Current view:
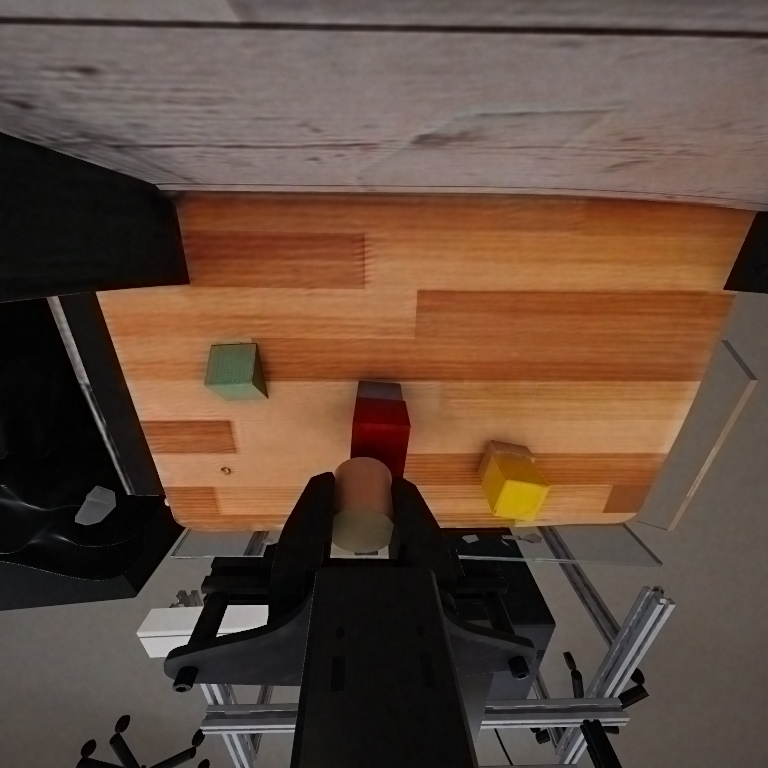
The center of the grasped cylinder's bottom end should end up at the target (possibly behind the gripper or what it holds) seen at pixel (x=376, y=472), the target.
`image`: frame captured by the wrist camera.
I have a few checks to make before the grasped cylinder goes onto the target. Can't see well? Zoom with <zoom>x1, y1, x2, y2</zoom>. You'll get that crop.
<zoom>250, 370, 470, 590</zoom>
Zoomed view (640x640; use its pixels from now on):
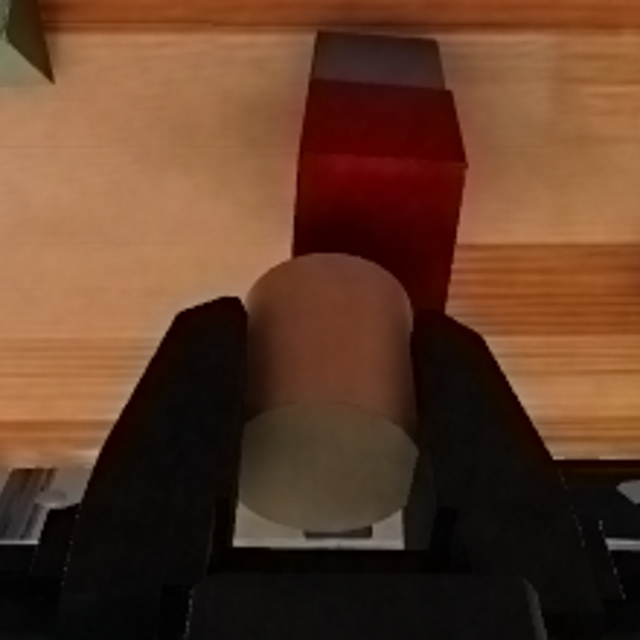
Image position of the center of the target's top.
(368, 299)
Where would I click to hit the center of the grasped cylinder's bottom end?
(327, 313)
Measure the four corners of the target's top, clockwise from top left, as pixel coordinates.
(295, 152), (468, 165), (430, 424), (280, 415)
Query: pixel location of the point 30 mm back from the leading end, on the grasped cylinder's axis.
(314, 470)
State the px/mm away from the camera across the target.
4.4
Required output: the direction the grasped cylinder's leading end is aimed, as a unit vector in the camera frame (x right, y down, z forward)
[0.00, -0.47, 0.88]
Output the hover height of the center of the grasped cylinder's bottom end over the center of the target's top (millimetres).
8.0 mm
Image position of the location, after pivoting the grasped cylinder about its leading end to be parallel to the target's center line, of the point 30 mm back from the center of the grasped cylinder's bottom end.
(317, 457)
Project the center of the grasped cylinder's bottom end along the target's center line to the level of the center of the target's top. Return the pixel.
(329, 283)
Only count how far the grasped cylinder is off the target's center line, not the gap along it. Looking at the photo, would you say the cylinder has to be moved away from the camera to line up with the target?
Yes
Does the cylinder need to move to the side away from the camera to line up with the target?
Yes
